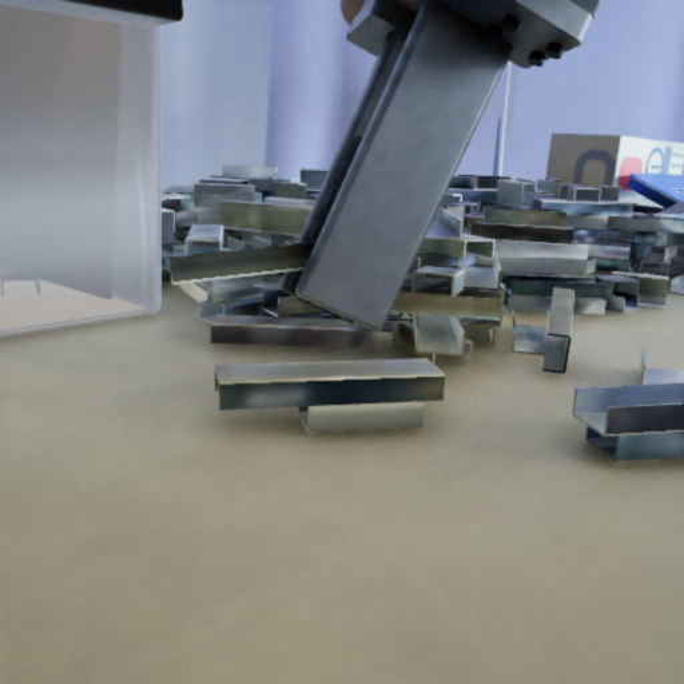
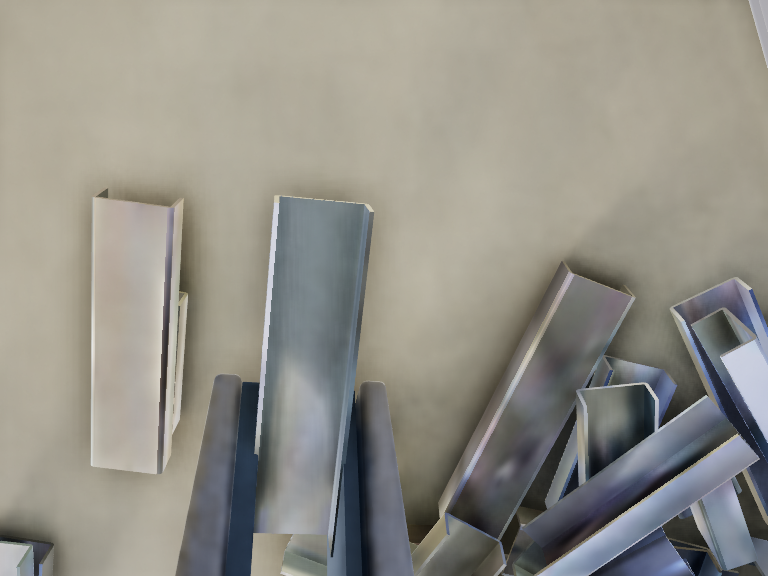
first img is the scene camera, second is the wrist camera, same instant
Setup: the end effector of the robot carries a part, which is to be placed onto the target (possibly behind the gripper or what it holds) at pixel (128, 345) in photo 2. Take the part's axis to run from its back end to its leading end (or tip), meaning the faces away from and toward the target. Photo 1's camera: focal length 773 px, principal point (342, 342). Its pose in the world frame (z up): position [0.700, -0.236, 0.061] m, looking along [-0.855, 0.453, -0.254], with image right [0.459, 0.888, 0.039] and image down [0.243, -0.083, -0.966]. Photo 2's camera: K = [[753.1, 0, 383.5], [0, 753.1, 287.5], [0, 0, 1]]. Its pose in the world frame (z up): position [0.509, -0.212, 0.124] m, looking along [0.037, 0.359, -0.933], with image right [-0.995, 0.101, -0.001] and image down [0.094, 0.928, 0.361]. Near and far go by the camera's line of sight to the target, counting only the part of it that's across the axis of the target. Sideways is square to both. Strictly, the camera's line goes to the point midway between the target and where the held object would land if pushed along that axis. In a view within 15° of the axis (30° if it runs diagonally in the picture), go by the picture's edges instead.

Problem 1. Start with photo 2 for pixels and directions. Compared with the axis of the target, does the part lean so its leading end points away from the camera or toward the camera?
Away

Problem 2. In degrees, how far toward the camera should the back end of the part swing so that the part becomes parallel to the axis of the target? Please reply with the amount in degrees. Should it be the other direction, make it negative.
-8

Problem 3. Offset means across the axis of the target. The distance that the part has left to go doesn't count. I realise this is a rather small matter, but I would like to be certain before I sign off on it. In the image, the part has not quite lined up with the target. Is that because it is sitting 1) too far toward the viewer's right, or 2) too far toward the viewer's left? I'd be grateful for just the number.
1

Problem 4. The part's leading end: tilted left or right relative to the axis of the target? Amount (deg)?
Left, 5 deg

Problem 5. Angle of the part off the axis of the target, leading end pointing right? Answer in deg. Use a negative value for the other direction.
-5

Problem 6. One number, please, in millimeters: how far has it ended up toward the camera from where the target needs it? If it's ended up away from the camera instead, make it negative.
+16.7 mm

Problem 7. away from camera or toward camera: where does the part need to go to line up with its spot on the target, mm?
away from camera, 16.7 mm

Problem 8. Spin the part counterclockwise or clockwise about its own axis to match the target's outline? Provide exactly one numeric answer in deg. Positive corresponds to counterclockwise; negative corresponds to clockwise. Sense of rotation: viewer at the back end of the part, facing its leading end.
-1

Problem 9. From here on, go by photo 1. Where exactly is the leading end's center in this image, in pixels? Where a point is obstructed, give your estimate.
(276, 271)

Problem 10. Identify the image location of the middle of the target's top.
(329, 368)

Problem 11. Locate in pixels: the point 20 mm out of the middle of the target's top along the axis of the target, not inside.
(332, 277)

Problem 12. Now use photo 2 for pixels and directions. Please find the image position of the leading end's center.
(305, 375)

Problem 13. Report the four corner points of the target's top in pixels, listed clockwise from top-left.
(88, 195), (174, 207), (163, 475), (88, 466)

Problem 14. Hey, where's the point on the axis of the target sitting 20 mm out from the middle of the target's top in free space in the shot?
(82, 408)

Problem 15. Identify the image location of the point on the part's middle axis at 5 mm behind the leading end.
(306, 389)

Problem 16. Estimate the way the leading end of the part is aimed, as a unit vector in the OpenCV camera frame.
[-0.14, -0.27, 0.95]

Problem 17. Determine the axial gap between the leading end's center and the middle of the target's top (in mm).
16.2 mm

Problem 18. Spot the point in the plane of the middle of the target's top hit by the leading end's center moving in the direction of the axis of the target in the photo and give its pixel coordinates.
(314, 328)

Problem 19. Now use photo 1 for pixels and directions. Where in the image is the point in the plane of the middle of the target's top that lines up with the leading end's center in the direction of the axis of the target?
(275, 335)
